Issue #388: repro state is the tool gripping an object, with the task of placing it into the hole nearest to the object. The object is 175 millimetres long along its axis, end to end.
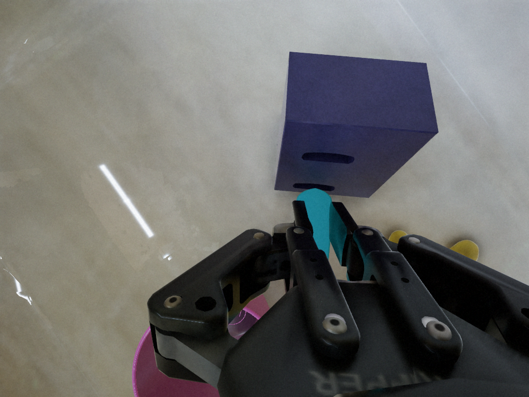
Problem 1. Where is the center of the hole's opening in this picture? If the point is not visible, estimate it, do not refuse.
[314, 186]
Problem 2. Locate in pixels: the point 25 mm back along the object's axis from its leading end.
[314, 228]
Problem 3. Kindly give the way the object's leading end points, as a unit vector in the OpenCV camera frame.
[0.04, -0.99, 0.15]
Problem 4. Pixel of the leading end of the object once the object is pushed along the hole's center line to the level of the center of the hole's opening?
[314, 184]
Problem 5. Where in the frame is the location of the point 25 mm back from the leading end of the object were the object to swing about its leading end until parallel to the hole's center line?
[313, 227]
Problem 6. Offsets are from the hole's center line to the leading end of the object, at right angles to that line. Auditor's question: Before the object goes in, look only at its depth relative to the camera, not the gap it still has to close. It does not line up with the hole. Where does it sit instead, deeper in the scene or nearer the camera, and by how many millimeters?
Nearer the camera, 3.8 mm
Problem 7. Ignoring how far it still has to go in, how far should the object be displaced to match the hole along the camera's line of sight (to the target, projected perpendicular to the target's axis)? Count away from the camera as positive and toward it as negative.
+3.8 mm
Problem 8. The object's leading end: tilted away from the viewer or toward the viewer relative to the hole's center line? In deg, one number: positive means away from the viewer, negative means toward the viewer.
-13
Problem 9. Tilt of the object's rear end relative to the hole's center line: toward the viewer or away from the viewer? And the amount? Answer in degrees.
Away, 13°
